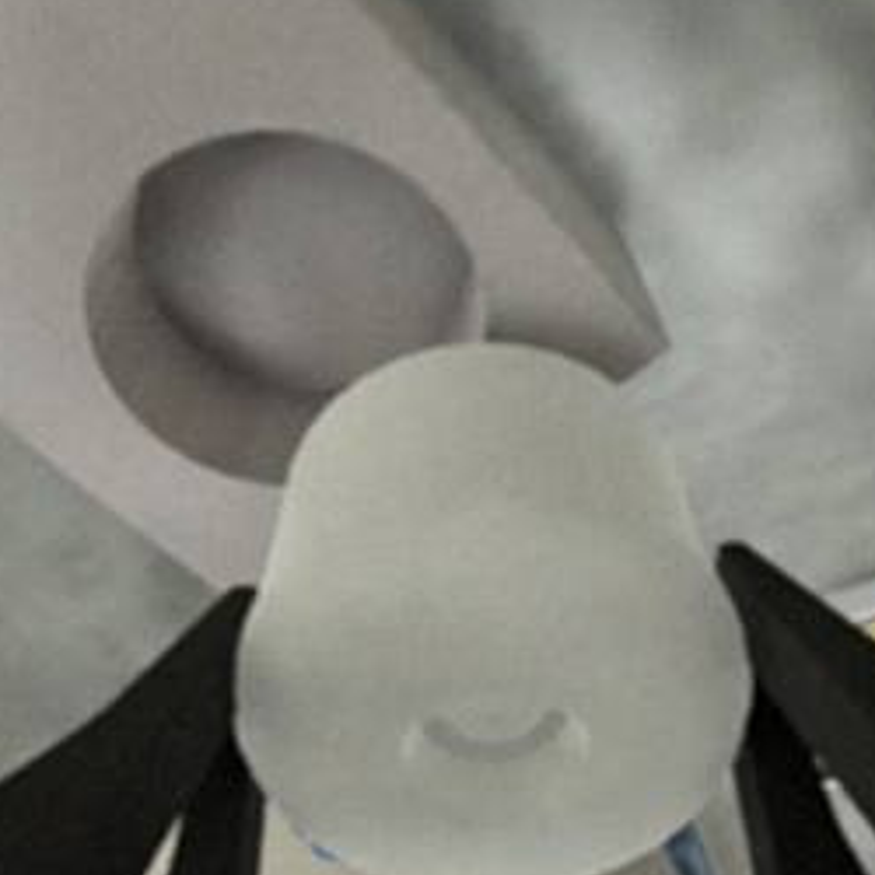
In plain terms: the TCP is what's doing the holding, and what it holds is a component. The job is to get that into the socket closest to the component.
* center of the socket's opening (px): [279, 326]
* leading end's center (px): [482, 526]
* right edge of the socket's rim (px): [484, 339]
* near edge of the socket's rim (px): [282, 129]
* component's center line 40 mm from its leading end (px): [493, 716]
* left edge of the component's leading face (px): [284, 510]
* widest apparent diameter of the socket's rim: 404 px
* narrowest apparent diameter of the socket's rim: 351 px
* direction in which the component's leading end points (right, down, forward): [-0.03, -0.32, 0.95]
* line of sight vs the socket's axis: 31 deg
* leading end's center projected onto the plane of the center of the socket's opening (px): [477, 462]
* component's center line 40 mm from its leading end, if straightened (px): [501, 749]
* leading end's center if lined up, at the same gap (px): [265, 383]
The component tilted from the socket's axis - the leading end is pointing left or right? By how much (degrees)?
right, 2 deg
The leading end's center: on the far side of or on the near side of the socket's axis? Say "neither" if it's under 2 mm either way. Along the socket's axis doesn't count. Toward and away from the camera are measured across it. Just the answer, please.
far side
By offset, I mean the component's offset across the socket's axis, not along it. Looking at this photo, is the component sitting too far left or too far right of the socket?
It's sitting too far right.
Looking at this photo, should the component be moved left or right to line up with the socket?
It should be moved left.
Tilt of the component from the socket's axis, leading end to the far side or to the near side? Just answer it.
far side
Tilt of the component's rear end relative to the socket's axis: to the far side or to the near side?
near side
